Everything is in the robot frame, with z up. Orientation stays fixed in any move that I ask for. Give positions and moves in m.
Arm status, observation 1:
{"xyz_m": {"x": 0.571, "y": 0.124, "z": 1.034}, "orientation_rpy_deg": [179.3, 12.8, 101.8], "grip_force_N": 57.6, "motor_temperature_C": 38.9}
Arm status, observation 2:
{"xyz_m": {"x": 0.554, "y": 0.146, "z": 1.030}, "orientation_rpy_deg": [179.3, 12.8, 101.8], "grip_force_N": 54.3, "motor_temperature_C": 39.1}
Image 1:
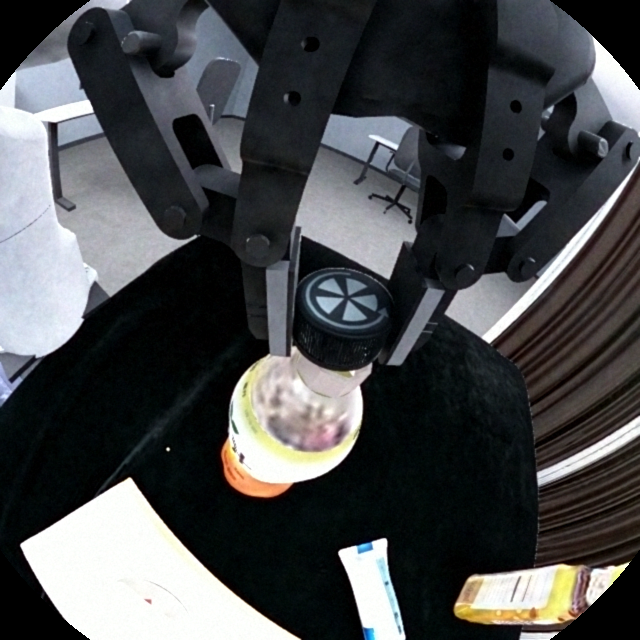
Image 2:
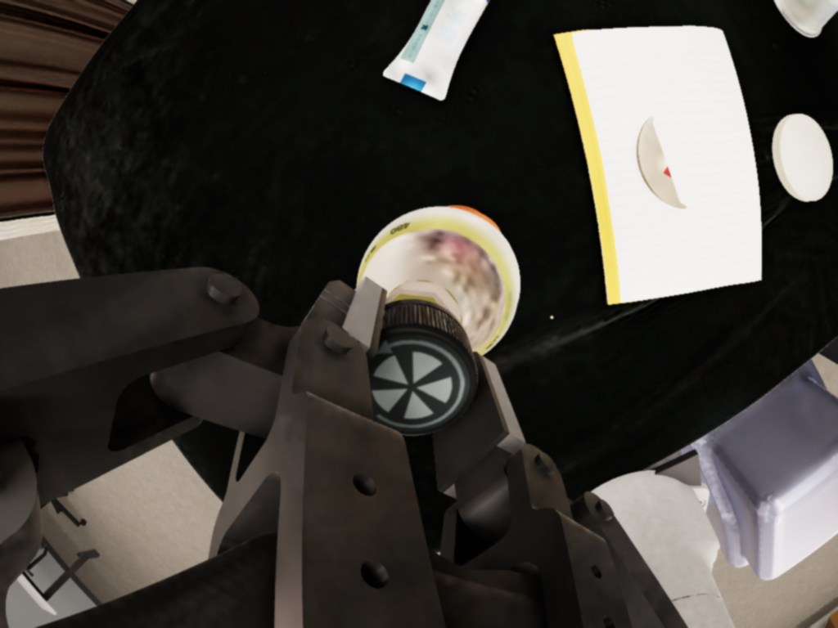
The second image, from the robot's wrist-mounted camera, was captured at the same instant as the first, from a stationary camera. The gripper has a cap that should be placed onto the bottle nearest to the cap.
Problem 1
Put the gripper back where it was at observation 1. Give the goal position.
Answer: {"x": 0.571, "y": 0.124, "z": 1.034}
